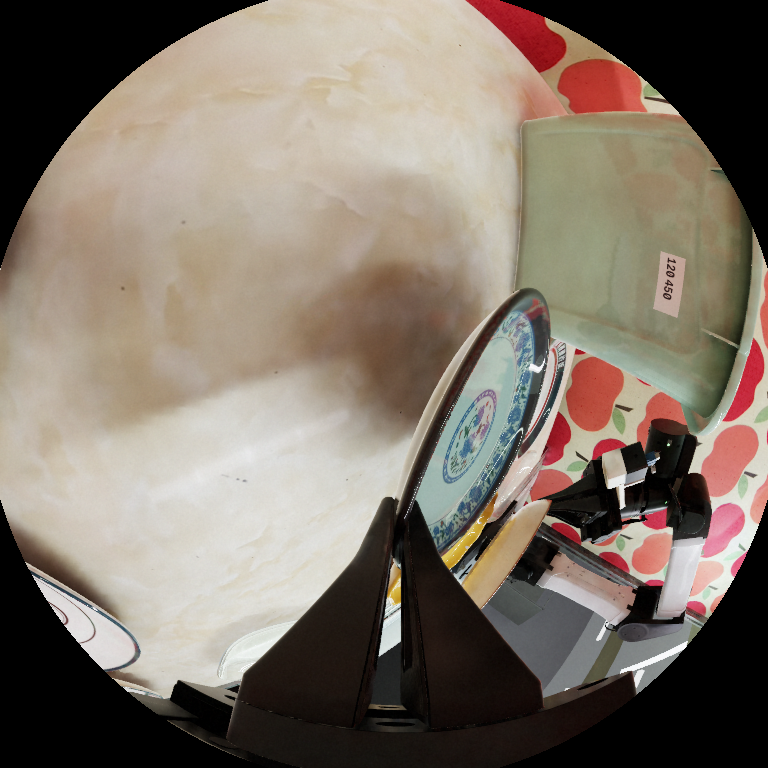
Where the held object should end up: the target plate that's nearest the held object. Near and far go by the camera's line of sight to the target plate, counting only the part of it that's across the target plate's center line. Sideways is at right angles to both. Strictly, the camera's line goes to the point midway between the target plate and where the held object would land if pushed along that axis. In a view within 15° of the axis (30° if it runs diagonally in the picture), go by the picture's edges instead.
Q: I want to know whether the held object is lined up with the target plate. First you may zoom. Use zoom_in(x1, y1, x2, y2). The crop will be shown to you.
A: zoom_in(280, 370, 550, 640)
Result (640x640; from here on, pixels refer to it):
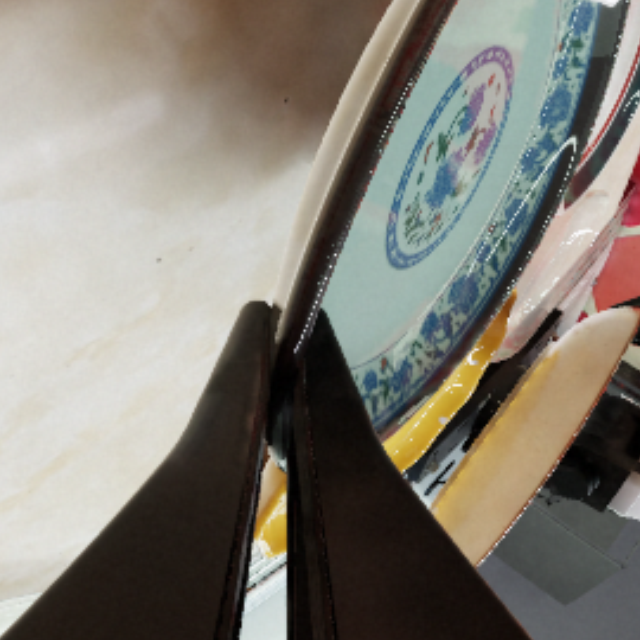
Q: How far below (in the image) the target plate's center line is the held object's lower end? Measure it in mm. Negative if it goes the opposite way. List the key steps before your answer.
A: Leading end at [493, 431], target plate at [401, 429]
Gap along the axis ≈ 40.5 mm
Pushed straight in, it lands at [433, 386]
Its miss has a component of 53.7 px up in the image
Scale that way ≈ 1.91 px/mm
Offset = 53.7 / 1.91 = 28.1 mm
Final answer: -28.1
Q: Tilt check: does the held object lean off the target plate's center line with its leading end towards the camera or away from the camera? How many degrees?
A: 2 degrees towards
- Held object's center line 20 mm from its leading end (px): [526, 451]
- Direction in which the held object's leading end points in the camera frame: [-0.68, -0.33, 0.66]
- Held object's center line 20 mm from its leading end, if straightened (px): [524, 453]
